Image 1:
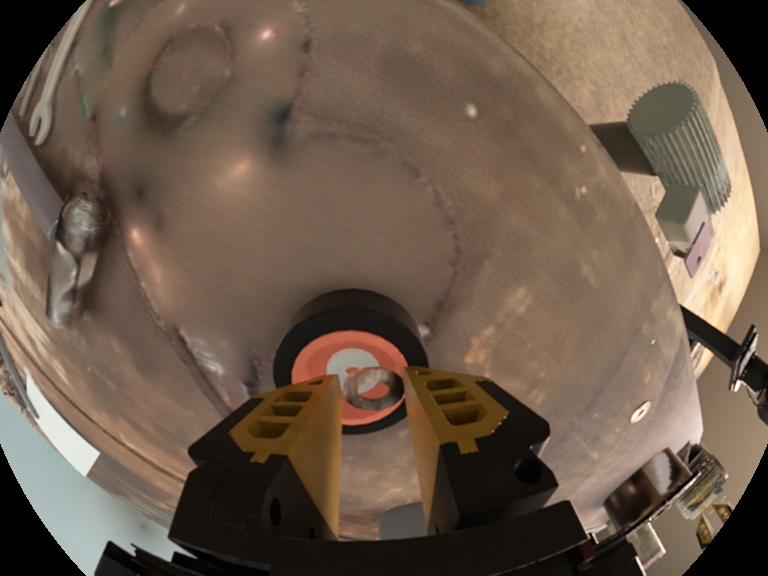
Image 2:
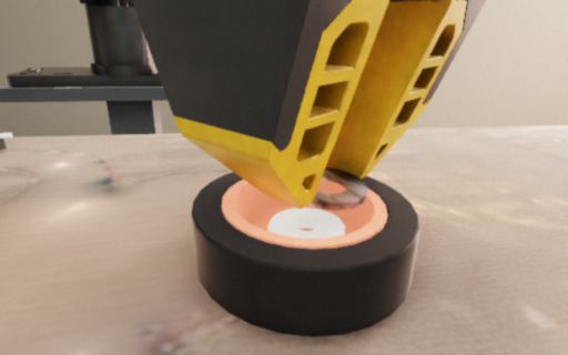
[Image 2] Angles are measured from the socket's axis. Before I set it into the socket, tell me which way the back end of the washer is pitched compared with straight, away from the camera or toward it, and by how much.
Toward the camera by 4°

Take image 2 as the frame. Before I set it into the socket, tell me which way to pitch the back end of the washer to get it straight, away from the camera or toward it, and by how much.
Away from the camera by 4°

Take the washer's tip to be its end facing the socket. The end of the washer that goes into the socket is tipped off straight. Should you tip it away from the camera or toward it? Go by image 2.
toward

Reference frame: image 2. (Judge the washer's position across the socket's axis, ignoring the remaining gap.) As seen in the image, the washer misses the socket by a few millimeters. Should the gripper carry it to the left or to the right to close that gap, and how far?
To the left, 7.2 mm

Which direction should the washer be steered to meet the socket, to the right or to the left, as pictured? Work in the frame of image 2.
It should be steered to the left.

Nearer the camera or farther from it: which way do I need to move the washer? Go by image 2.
Nearer the camera.

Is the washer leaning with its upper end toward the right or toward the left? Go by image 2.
Its upper end is leaning toward the right.

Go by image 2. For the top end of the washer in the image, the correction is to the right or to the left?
left

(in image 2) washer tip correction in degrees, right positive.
3
